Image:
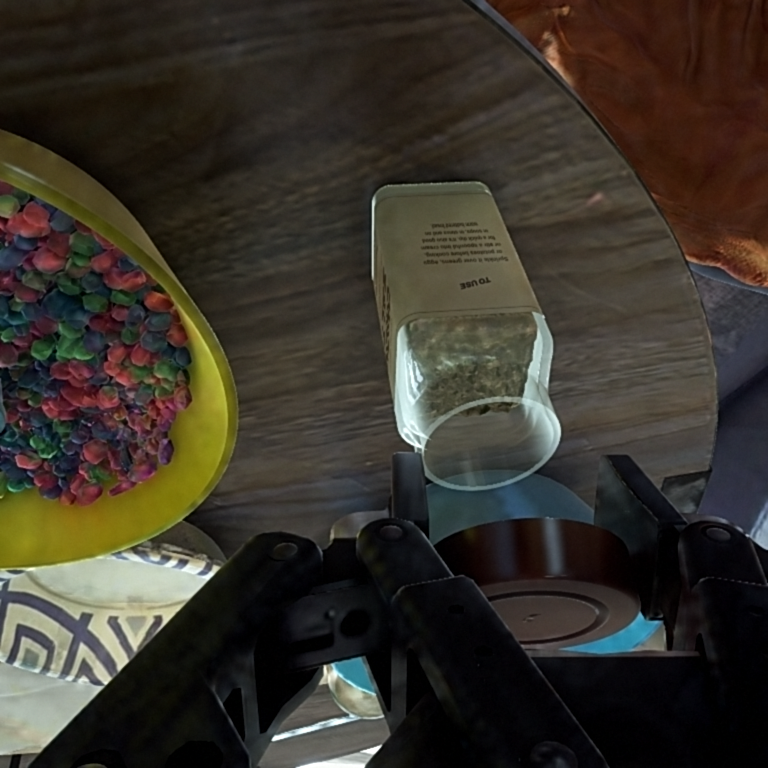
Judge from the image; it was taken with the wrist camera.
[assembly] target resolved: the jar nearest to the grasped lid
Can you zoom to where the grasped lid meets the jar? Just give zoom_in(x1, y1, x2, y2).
zoom_in(240, 240, 680, 680)
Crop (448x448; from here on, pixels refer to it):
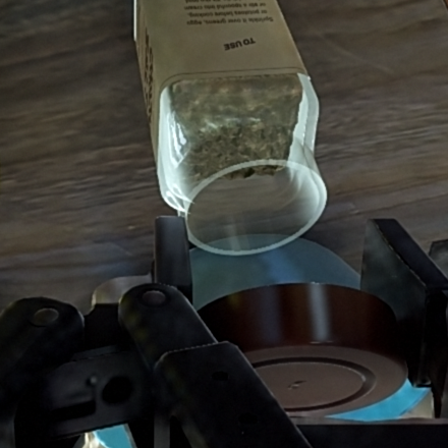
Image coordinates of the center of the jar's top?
(253, 210)
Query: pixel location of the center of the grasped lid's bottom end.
(288, 329)
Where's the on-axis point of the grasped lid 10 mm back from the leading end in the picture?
(293, 375)
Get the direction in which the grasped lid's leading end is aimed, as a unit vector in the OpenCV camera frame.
[0.01, -0.79, 0.62]
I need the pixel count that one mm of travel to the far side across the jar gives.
2.4
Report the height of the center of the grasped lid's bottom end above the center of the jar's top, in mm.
37.7
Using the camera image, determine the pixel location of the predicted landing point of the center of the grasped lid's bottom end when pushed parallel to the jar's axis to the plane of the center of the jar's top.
(250, 196)
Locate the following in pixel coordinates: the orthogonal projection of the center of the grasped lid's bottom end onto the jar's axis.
(290, 342)
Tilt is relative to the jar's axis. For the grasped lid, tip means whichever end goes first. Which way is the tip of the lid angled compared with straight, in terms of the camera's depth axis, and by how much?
Toward the camera, 4.2°
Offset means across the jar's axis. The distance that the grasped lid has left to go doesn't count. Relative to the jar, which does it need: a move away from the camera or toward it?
away
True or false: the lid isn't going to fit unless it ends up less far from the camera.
False
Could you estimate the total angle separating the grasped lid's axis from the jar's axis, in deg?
9.5
